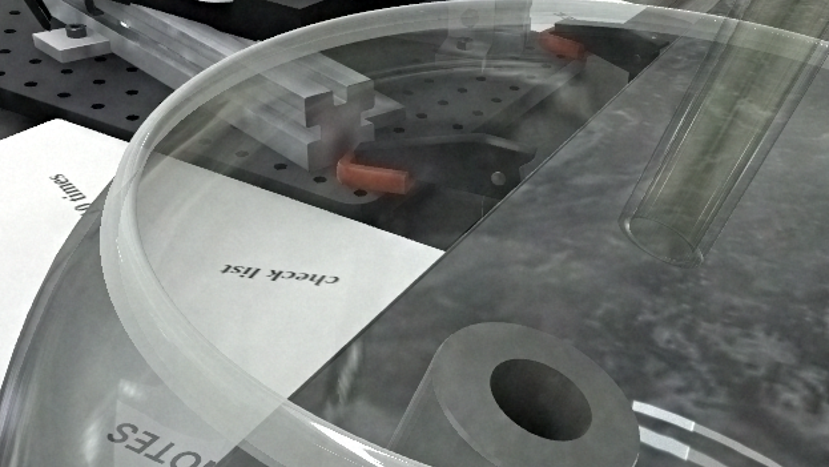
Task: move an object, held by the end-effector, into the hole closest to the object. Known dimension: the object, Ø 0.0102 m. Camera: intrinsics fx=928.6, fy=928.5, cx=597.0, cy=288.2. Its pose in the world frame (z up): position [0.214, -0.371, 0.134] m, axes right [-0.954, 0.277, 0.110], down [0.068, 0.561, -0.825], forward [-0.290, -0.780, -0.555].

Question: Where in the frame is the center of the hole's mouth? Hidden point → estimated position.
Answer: (541,398)
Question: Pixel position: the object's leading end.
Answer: (659,240)
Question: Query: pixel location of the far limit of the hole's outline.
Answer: (559,371)
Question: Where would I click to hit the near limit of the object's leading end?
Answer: (649,257)
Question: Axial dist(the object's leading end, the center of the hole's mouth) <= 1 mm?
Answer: no
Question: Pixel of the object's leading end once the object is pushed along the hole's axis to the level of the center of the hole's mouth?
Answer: (580,366)
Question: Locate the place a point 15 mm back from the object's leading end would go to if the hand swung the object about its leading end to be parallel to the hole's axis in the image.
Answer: (733,123)
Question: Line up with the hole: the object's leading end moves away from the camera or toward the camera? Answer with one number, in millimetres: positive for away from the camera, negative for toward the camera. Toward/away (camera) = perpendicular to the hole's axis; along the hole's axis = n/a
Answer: -9
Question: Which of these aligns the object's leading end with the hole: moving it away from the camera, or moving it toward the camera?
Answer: toward
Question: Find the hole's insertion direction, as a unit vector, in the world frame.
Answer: [0.34, -0.08, -0.94]
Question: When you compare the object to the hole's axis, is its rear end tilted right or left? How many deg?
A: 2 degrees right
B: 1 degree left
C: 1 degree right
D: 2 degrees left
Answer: D
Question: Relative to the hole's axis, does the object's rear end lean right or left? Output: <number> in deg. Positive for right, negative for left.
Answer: -2
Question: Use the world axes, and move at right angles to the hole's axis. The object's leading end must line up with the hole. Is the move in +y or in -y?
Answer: +y
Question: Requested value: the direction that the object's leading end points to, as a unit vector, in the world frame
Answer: [0.33, -0.04, -0.94]
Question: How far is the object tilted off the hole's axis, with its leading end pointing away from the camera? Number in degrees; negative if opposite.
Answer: -2
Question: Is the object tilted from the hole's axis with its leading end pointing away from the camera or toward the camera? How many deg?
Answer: 2 degrees toward
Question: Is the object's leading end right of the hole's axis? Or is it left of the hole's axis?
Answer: right
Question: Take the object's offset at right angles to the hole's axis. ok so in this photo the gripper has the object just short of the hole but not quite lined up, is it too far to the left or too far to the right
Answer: too far to the right
